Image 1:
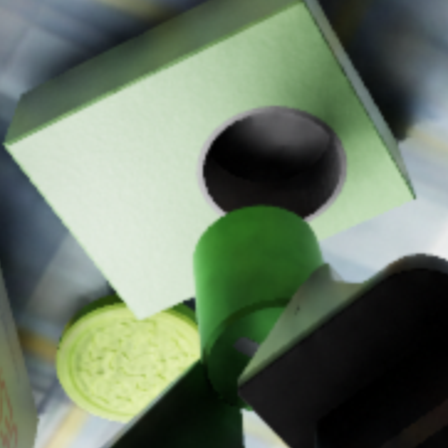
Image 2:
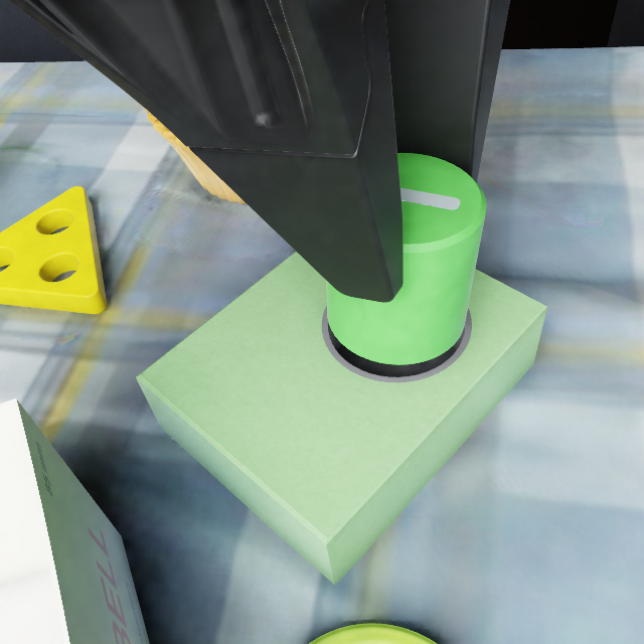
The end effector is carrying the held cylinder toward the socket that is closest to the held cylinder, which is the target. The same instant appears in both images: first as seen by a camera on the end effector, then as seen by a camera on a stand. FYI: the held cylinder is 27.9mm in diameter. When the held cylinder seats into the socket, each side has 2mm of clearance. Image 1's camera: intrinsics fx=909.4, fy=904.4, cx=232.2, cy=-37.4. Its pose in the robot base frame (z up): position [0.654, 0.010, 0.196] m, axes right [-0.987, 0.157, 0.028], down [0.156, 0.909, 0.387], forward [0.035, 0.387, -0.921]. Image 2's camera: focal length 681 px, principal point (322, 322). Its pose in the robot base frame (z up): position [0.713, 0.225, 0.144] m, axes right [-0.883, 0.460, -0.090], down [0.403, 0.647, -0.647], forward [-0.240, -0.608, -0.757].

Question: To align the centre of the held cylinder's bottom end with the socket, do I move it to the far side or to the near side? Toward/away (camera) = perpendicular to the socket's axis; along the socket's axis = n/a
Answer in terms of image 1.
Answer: near side
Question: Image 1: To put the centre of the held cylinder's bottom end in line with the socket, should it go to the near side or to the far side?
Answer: near side
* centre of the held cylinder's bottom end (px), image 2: (395, 315)
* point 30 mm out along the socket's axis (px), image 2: (394, 224)
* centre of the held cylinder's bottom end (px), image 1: (255, 256)
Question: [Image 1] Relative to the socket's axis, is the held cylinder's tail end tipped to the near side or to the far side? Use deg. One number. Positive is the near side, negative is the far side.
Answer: 1
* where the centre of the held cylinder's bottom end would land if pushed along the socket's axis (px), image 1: (252, 209)
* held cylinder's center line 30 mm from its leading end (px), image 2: (404, 195)
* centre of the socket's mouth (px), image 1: (272, 170)
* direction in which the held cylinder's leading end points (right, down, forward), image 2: [0.03, 0.68, 0.73]
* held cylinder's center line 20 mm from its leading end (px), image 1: (268, 322)
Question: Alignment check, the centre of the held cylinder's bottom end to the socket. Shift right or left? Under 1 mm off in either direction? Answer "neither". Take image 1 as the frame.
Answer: right
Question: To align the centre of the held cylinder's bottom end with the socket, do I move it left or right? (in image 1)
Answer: right
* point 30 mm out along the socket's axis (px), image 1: (282, 260)
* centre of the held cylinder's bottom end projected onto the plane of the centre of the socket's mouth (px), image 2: (396, 362)
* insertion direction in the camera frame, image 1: [-0.03, -0.39, 0.92]
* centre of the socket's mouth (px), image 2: (395, 321)
